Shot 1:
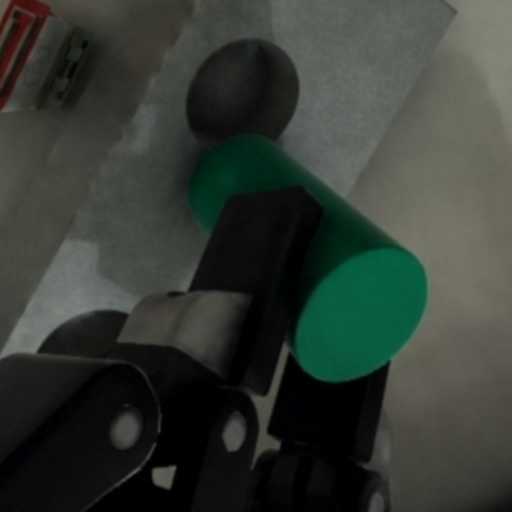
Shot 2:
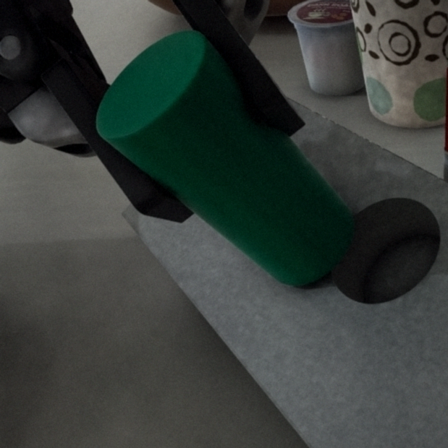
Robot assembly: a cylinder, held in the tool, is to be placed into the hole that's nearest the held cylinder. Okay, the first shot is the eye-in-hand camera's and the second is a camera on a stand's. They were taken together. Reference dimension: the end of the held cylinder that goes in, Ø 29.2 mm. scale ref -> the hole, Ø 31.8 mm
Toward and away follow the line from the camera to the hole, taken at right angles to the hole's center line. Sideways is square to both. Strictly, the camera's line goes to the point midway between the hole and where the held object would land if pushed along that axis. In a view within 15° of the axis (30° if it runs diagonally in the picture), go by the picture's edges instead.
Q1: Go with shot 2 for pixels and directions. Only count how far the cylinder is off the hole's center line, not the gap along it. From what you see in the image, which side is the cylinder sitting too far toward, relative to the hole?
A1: The left

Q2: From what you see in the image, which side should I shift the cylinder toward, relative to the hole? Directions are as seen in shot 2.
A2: The right

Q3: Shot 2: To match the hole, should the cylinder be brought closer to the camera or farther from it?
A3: Closer
